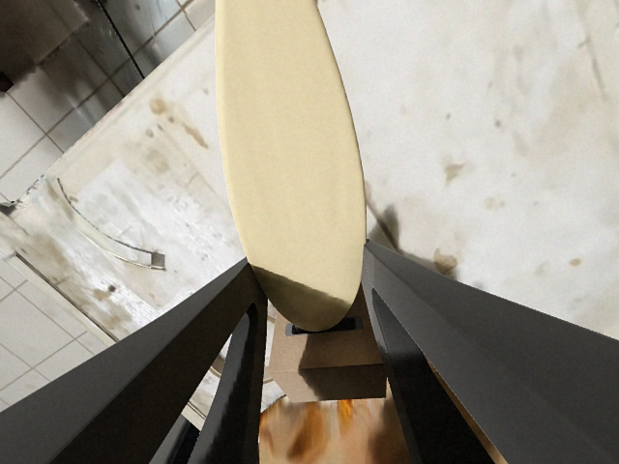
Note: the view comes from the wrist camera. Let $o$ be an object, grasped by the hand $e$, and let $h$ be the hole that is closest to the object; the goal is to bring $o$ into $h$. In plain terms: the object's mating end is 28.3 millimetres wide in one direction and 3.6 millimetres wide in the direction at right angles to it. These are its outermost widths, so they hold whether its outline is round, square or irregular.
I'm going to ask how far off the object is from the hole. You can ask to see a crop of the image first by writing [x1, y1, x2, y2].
[190, 80, 500, 390]
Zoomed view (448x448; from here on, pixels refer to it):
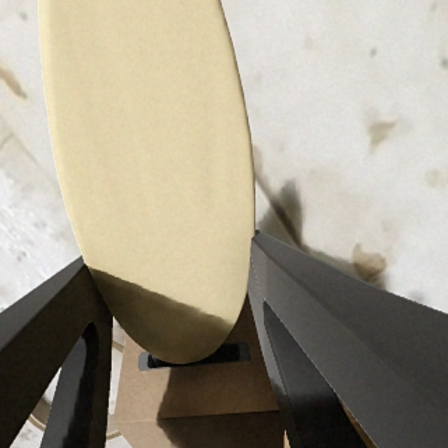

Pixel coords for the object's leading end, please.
[190, 357]

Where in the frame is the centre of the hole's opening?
[192, 356]

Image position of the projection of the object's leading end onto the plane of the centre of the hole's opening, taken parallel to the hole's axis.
[193, 367]

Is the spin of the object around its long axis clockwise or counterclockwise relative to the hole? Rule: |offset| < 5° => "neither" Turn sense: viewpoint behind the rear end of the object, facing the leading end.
counterclockwise

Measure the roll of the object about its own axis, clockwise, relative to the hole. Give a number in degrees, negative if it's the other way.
-8.8

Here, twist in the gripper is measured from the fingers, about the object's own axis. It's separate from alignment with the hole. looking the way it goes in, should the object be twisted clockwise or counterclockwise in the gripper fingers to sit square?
clockwise

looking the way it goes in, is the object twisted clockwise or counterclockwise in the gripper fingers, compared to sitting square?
counterclockwise

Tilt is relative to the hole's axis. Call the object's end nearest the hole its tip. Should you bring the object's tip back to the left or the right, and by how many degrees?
The right, 3.7°

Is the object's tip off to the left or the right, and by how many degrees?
The left, 3.7°

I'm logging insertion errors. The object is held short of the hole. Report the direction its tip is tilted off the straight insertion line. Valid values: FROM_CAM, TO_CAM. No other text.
FROM_CAM

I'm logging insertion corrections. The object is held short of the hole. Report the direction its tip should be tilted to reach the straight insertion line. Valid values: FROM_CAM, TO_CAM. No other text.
TO_CAM

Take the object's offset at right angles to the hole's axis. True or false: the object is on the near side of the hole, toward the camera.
True

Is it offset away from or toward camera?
Toward

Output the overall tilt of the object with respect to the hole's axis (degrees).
7.6
